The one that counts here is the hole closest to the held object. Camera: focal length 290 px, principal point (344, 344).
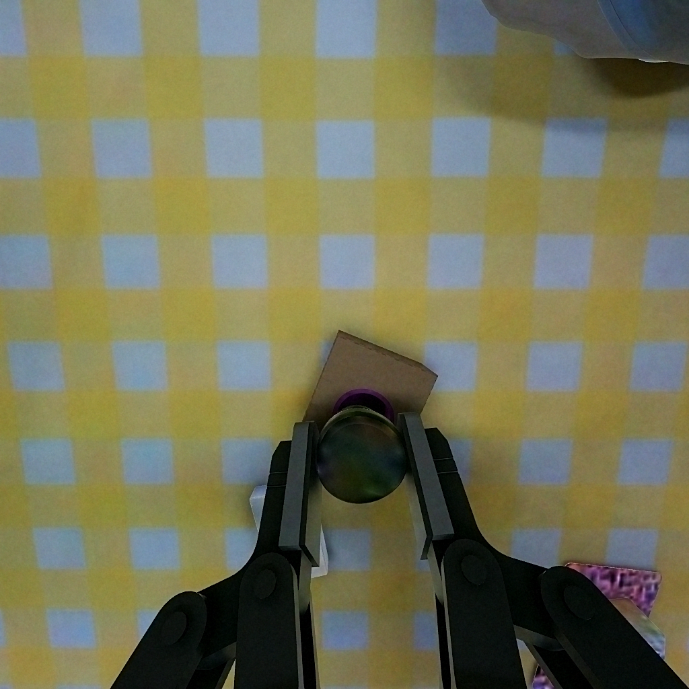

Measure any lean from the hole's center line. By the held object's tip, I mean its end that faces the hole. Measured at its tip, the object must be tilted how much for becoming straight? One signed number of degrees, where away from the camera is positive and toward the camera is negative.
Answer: -4°
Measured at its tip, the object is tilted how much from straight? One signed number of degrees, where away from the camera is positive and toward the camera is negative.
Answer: +4°
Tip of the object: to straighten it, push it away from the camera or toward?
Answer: Toward
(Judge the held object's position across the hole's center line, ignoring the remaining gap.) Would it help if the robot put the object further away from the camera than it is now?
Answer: No
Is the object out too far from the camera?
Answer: Yes
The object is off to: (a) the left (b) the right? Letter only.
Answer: a
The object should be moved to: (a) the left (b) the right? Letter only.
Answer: b
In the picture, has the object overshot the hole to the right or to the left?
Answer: It has overshot to the left.
